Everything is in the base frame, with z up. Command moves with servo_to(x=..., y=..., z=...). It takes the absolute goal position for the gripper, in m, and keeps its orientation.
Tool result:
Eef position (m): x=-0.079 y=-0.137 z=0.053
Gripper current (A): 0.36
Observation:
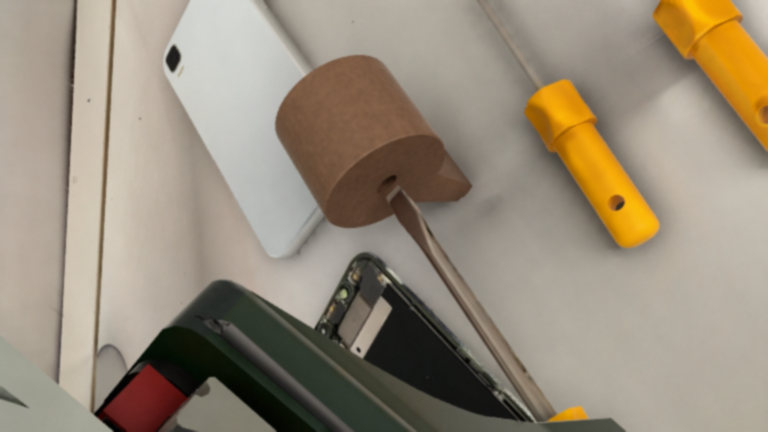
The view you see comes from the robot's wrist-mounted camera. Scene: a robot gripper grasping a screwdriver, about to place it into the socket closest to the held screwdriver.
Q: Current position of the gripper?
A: x=-0.079 y=-0.137 z=0.053
